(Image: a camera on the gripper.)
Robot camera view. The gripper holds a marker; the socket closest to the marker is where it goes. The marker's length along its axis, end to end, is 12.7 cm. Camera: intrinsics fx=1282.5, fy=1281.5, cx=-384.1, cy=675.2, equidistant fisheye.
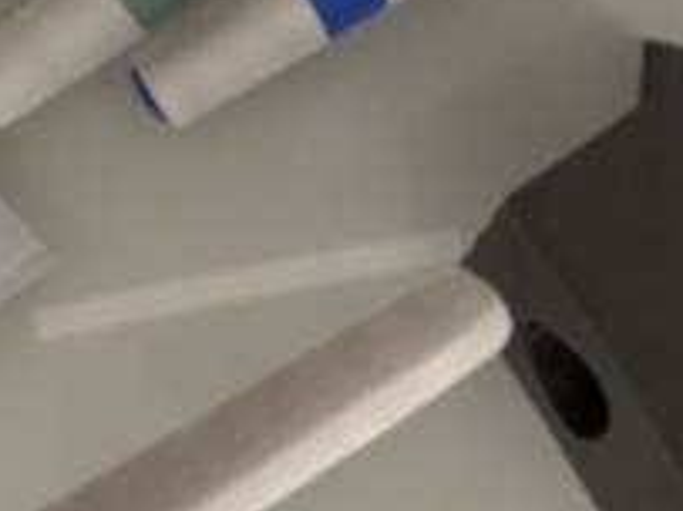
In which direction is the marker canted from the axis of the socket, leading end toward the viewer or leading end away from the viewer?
Away
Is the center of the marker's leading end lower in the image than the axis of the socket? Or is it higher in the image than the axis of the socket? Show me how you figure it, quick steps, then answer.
Leading end at [481, 307], socket at [567, 383]
Gap along the axis ≈ 10.9 mm
Pushed straight in, it lands at [541, 265]
Its miss has a component of 111.3 px toward the top of the picture
Scale that way ≈ 7.73 px/mm
Offset = 111.3 / 7.73 = 14.4 mm
Answer: Higher
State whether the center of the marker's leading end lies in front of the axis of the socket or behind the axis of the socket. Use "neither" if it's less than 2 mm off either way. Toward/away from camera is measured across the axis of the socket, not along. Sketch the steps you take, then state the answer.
Leading end at [481, 307], socket at [567, 383]
Gap along the axis ≈ 10.9 mm
Pushed straight in, it lands at [541, 265]
Its miss has a component of 42.5 px toward the viewer
Scale that way ≈ 2.98 px/mm
Offset = 42.5 / 2.98 = 14.3 mm
Answer: In front
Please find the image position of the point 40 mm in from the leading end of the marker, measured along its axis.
[241, 459]
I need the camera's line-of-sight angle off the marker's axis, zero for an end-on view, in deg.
58°
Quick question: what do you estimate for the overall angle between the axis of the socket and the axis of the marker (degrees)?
10°
